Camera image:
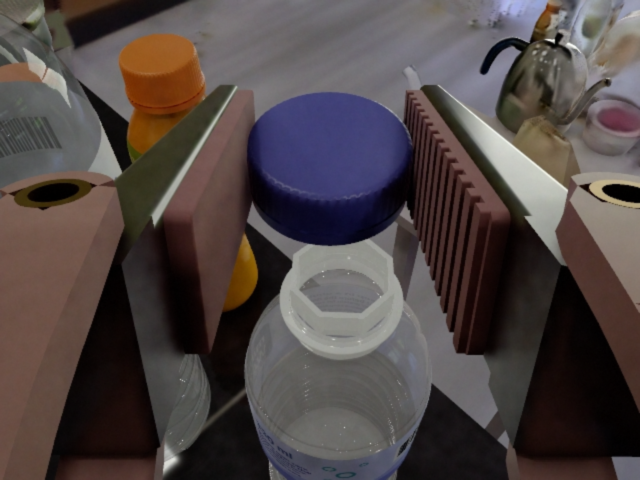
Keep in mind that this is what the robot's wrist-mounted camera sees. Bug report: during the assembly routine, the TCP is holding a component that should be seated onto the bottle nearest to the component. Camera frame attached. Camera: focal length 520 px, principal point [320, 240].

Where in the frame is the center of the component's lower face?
[328, 184]
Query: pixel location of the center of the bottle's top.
[342, 273]
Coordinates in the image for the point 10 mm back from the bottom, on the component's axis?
[329, 146]
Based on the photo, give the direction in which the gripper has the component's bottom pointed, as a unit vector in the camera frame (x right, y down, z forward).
[0.00, 0.63, 0.78]
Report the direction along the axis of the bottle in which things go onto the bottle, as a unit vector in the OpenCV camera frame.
[0.00, 0.62, 0.78]
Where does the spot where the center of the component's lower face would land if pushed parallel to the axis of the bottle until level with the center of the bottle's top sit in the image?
[327, 263]
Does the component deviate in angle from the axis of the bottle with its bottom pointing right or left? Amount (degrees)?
0°
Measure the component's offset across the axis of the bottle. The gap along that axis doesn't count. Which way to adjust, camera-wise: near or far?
Near.
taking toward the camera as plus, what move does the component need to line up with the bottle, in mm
+2.6 mm
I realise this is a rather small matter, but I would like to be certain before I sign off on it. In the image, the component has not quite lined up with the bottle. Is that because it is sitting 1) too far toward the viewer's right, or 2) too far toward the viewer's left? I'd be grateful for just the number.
2
